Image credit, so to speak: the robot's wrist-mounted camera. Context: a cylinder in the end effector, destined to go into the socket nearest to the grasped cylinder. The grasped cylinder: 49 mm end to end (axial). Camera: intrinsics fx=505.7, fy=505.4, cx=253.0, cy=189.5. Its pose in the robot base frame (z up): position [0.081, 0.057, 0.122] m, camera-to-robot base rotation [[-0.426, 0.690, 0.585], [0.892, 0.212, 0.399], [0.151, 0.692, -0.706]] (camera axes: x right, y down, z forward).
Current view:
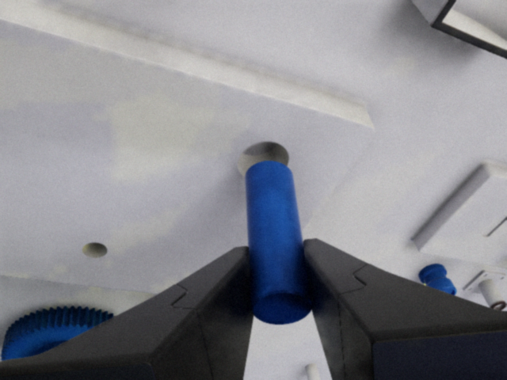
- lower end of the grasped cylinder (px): (269, 177)
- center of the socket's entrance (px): (263, 162)
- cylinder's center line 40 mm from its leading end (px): (278, 280)
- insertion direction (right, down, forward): [-0.15, -0.69, 0.71]
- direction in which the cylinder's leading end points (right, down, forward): [-0.04, -0.70, 0.71]
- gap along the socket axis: 9.8 mm
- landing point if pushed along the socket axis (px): (264, 157)
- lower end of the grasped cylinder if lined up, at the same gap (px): (268, 181)

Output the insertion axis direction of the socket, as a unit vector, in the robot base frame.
[0.00, 0.00, -1.00]

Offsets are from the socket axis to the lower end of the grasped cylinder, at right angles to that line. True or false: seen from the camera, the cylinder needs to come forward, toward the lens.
False

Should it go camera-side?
No.

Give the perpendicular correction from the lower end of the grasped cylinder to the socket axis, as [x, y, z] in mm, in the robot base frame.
[1.8, 0.6, 0.0]

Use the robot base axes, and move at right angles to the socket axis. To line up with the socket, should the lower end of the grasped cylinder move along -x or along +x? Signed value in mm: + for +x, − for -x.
+1.8

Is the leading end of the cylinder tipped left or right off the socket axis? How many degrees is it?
right, 6 degrees

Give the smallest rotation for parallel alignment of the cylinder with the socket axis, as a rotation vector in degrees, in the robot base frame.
[-6, -3, 0]
